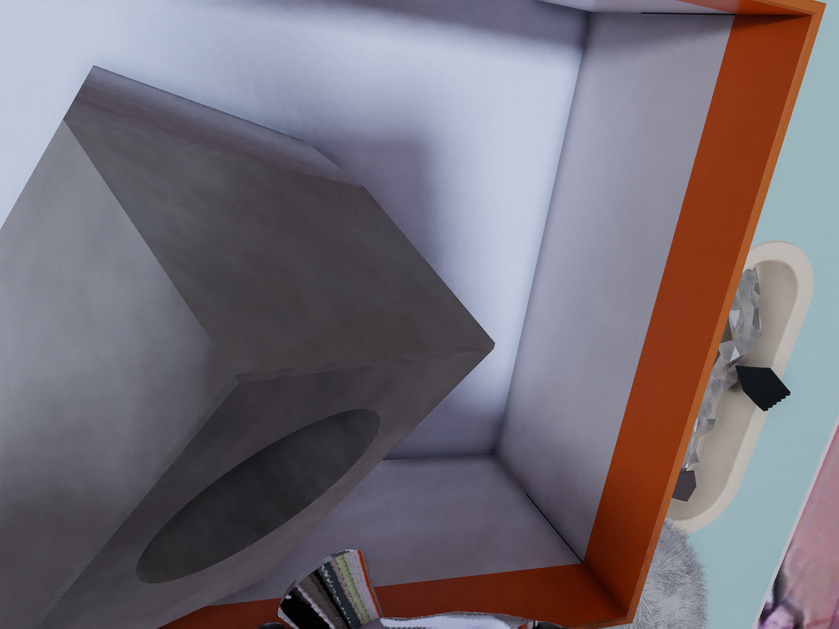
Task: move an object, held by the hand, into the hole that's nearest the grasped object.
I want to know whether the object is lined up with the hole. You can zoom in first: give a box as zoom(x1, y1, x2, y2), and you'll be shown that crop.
zoom(80, 199, 510, 629)
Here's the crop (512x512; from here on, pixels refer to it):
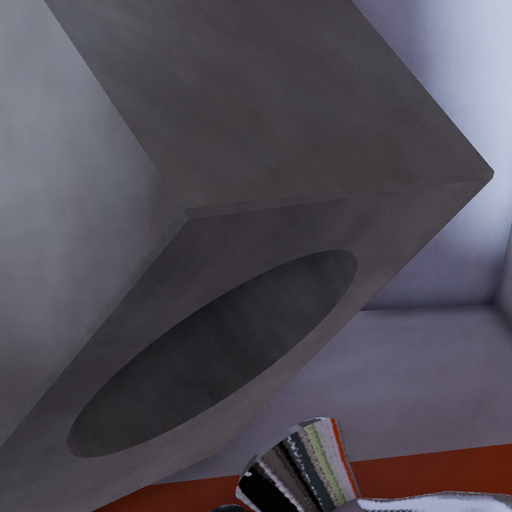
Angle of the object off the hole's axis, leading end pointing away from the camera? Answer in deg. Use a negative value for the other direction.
10
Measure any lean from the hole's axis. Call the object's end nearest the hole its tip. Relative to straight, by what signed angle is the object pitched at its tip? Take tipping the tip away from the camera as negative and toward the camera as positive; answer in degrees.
-10°
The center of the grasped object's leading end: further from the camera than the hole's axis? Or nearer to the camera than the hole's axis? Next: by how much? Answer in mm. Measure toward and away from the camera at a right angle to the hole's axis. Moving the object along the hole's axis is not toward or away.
2 mm further
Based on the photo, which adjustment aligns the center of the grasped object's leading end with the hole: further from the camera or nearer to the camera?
nearer
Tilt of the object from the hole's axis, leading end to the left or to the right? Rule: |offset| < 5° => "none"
none
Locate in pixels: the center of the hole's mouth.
(223, 354)
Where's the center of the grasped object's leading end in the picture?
(284, 451)
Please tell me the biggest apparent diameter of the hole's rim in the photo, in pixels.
347
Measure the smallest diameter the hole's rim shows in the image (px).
88
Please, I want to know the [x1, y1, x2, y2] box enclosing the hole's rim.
[66, 250, 357, 457]
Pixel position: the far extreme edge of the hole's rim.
(243, 385)
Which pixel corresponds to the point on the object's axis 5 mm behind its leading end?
(309, 491)
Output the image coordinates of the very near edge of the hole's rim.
(195, 311)
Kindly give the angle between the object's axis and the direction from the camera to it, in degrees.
72
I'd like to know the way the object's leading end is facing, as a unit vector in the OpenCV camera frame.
[-0.59, -0.65, 0.48]
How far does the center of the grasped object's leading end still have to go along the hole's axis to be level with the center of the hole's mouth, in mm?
12 mm
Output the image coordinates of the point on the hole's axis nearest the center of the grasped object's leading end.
(284, 448)
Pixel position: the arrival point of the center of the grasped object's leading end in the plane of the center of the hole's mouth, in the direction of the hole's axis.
(225, 359)
